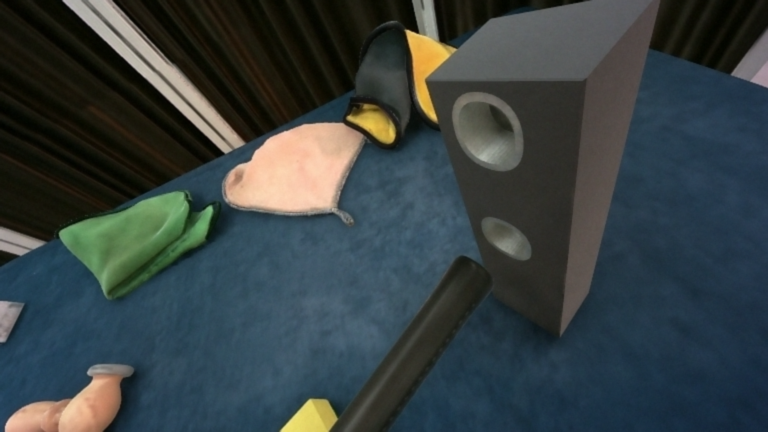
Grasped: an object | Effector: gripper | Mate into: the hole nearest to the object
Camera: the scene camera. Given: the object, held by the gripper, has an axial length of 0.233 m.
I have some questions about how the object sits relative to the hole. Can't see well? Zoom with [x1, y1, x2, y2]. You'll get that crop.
[280, 112, 600, 432]
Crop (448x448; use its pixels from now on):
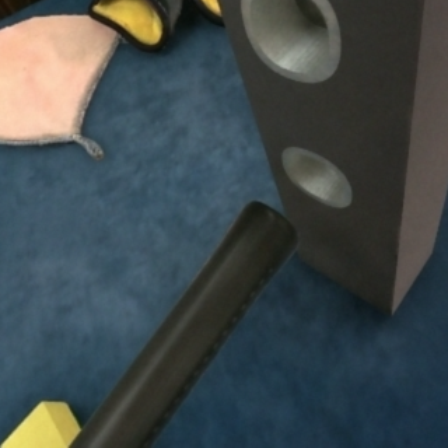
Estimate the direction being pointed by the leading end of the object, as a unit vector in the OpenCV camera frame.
[0.63, -0.76, 0.16]
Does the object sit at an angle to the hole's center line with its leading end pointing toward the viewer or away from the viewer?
Toward
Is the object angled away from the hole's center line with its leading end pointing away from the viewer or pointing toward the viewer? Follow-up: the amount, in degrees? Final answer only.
5° toward
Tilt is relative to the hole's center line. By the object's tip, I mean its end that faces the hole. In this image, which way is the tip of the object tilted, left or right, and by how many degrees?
Left, 2 degrees
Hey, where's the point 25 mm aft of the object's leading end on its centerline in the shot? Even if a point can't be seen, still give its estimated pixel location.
(231, 280)
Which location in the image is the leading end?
(276, 218)
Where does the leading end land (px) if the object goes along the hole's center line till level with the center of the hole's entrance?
(309, 176)
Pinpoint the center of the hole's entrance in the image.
(315, 178)
